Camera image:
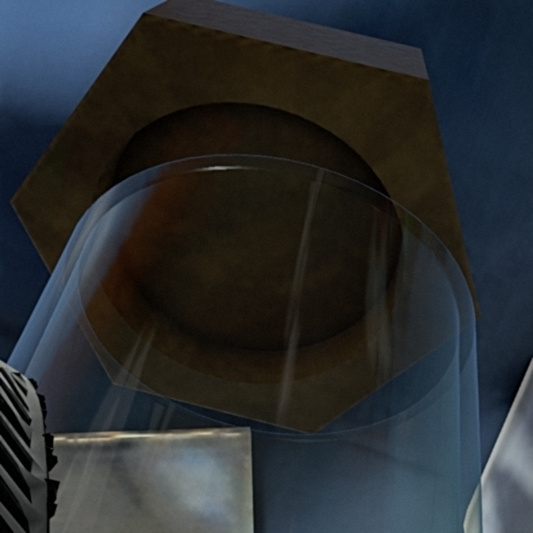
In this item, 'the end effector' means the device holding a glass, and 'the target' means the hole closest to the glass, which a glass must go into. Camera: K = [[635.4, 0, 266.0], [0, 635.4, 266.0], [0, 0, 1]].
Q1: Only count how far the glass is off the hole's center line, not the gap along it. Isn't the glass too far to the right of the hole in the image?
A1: Yes
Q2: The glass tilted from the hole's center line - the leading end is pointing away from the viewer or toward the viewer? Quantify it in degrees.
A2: Toward, 12.3 degrees
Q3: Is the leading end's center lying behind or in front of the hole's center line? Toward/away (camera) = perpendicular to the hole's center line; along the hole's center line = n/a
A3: In front
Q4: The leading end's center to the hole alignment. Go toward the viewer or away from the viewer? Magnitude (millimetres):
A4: Away, 12.2 mm
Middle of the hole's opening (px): (241, 260)
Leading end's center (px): (262, 326)
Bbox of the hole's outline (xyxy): [88, 102, 404, 383]
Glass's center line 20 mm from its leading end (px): (240, 419)
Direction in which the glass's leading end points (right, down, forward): [0.17, -0.68, 0.72]
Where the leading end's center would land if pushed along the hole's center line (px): (288, 229)
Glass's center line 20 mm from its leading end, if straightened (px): (241, 401)
